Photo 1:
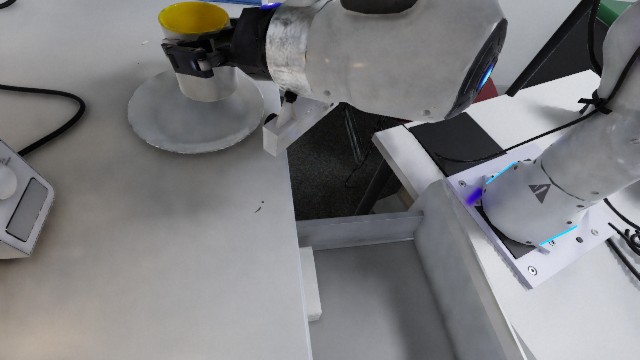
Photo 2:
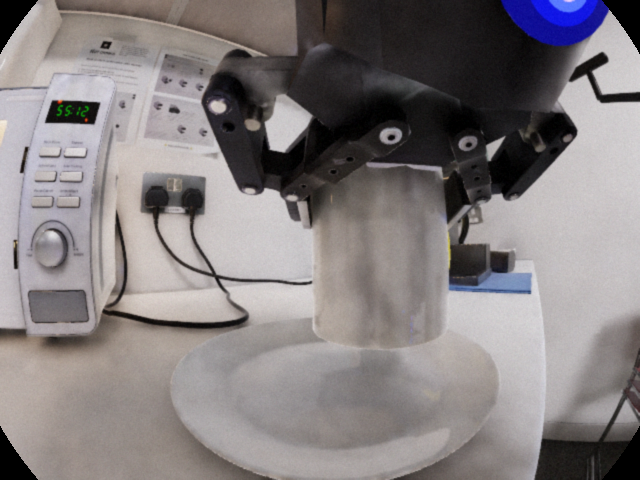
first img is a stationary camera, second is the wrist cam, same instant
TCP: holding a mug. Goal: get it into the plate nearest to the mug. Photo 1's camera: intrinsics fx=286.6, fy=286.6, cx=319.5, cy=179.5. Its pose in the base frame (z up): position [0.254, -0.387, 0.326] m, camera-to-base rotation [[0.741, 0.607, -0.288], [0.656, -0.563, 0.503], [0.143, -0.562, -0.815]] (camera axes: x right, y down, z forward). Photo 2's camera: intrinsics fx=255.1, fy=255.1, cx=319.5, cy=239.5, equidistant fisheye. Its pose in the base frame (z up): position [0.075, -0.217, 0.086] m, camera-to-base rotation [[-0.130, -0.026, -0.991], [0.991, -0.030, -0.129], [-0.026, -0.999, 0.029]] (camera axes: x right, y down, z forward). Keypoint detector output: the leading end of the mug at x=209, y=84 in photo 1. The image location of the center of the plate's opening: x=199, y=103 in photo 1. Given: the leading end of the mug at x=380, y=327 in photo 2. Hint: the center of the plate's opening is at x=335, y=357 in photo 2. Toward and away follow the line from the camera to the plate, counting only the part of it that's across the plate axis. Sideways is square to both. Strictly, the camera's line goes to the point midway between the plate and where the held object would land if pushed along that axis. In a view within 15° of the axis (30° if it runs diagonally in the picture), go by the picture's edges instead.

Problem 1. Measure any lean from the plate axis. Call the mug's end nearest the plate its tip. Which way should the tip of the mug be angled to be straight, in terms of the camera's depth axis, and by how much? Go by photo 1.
Away from the camera, 2°
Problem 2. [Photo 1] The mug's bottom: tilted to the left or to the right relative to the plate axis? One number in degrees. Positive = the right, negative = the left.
1
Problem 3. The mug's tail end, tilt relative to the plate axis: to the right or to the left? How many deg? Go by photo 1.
1 degree left
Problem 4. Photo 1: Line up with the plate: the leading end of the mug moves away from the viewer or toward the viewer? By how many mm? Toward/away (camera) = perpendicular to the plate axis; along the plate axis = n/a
20.0 mm toward
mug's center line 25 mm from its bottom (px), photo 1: x=206, y=69
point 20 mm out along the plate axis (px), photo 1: x=196, y=92
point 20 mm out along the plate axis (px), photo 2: x=334, y=326
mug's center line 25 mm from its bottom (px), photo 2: x=380, y=286
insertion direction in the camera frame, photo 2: [0.03, 1.00, -0.03]
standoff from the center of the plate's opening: 16.2 mm
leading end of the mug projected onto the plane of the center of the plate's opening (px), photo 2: x=379, y=351
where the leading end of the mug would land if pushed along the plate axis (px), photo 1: x=211, y=93
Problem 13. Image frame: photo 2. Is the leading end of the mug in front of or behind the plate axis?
behind
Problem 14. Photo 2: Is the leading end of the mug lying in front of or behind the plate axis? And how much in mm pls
8.7 mm behind
